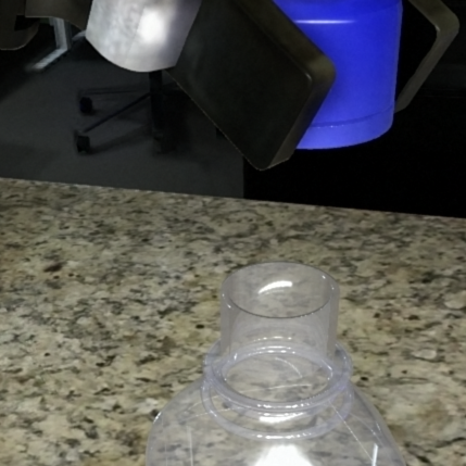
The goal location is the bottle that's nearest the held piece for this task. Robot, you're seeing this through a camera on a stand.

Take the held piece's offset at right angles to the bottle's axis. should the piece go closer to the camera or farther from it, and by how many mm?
closer to the camera, 6.3 mm

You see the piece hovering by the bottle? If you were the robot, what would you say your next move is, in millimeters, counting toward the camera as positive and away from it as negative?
+6.3 mm

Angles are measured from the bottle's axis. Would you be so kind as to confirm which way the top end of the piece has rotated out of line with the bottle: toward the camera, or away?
Away

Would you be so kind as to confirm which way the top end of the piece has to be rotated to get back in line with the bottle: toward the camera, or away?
Toward

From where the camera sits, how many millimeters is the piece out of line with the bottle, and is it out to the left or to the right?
4.8 mm, to the right

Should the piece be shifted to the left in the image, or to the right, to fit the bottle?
It should be shifted to the left.
